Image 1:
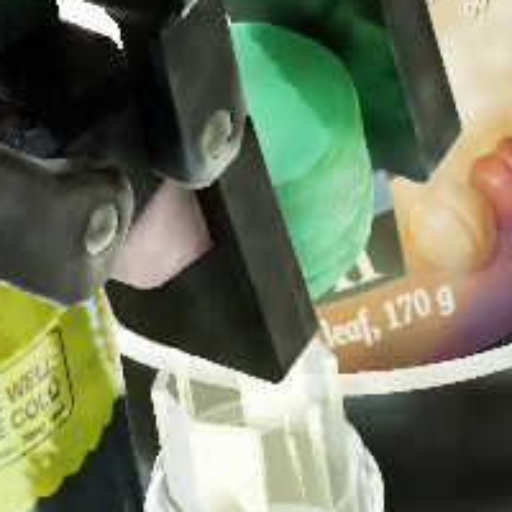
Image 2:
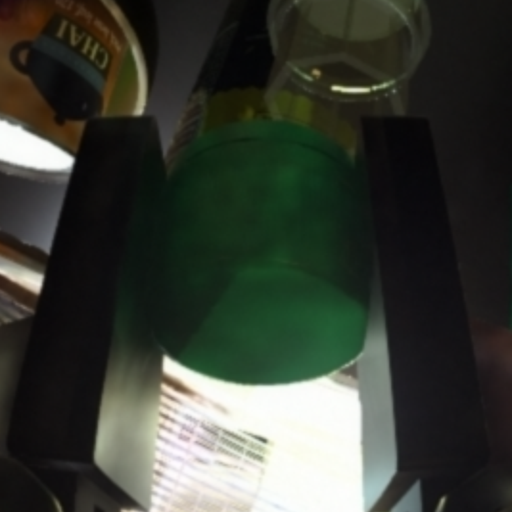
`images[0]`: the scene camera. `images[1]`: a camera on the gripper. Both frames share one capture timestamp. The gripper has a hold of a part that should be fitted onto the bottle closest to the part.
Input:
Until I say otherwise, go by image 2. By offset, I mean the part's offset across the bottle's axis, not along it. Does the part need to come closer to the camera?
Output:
Yes.

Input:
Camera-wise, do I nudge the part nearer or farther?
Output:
nearer

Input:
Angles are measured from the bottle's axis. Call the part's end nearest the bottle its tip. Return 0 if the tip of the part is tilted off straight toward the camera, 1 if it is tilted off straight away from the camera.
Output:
1

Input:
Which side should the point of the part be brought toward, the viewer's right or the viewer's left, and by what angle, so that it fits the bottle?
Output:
The viewer's right, 9°

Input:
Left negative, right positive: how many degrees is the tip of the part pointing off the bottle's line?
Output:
-9°
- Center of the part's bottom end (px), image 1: (259, 220)
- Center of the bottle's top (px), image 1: (243, 374)
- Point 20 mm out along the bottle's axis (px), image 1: (221, 238)
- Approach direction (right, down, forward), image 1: [0.09, 0.74, 0.67]
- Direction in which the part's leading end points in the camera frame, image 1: [0.07, 0.58, 0.81]
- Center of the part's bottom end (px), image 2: (264, 198)
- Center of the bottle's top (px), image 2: (334, 109)
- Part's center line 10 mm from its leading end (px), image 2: (262, 261)
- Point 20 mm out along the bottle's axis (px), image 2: (314, 223)
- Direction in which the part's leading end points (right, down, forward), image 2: [0.05, -0.68, 0.73]
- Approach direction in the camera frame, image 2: [0.21, -0.75, 0.62]
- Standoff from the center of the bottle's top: 17.3 mm
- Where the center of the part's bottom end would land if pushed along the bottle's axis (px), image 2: (288, 103)
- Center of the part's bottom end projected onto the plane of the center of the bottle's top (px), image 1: (277, 337)
